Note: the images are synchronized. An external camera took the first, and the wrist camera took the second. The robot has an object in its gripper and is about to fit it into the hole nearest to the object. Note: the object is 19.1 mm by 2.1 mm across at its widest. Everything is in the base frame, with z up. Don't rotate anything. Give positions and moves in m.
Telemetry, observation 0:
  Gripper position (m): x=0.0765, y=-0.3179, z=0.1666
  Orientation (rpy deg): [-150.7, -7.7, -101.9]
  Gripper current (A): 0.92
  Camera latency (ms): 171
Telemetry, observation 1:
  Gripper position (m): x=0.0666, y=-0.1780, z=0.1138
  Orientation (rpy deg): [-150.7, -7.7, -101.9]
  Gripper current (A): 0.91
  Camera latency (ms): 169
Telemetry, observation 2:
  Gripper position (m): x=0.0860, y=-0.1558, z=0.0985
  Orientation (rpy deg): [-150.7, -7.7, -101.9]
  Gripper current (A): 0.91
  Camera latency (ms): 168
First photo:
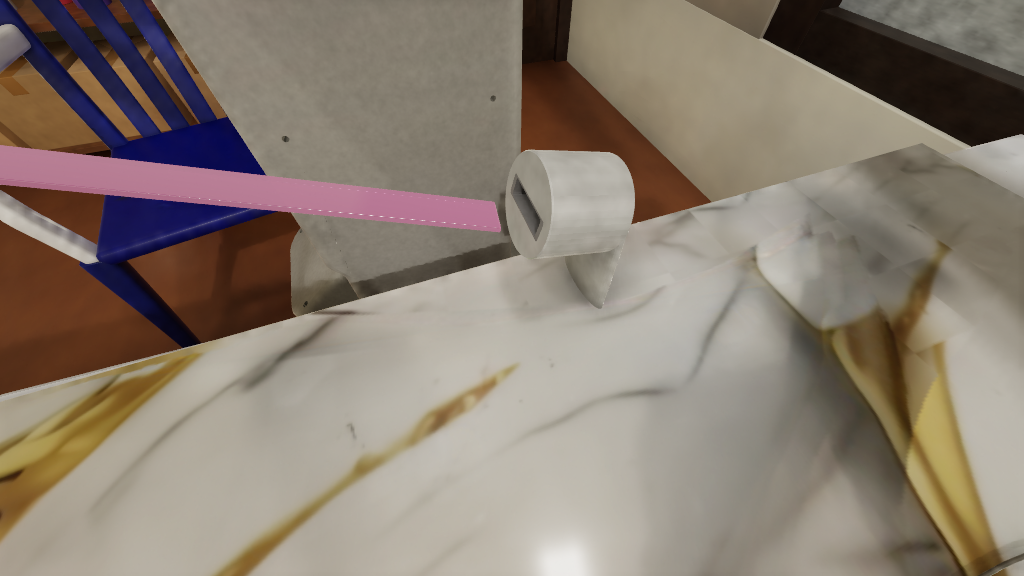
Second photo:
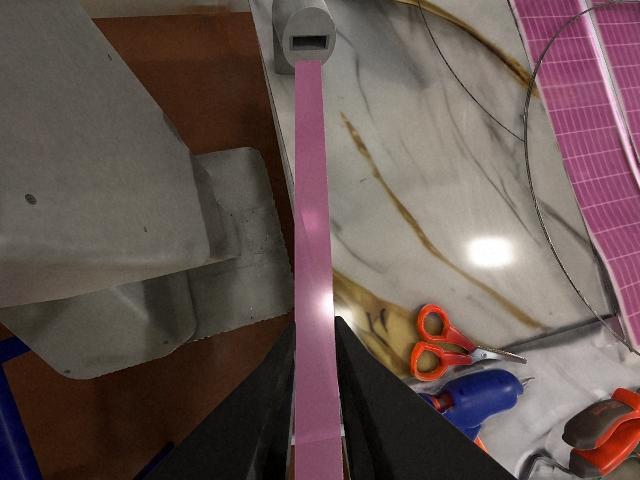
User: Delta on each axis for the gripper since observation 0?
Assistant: x=0.0095, y=0.1621, z=-0.0681
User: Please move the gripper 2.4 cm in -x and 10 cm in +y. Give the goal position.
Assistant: x=0.0620, y=-0.0558, z=0.0985
